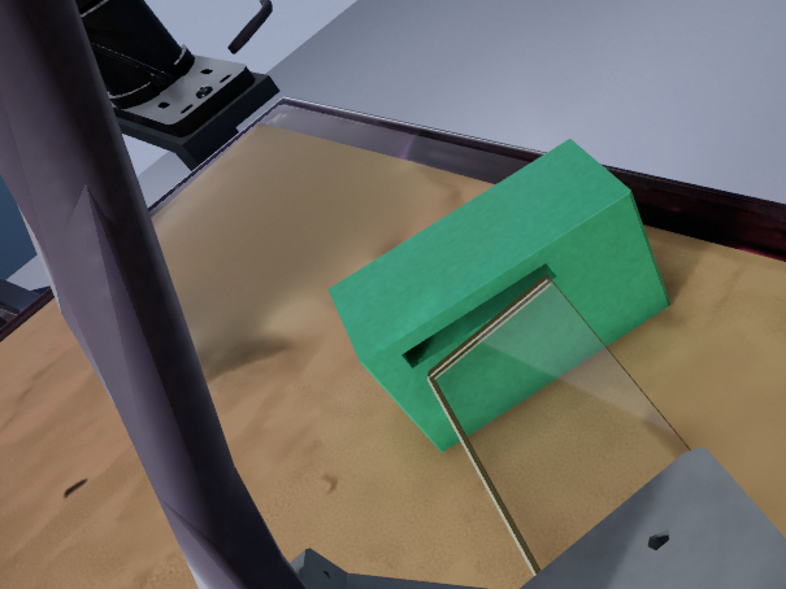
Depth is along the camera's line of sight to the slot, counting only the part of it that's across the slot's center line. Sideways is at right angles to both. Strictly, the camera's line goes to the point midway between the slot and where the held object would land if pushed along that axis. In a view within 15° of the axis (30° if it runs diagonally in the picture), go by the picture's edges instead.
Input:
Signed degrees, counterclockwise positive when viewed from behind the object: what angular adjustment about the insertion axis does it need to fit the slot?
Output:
-11
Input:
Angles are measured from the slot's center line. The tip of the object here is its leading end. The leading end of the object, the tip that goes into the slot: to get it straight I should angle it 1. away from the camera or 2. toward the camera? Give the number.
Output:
1
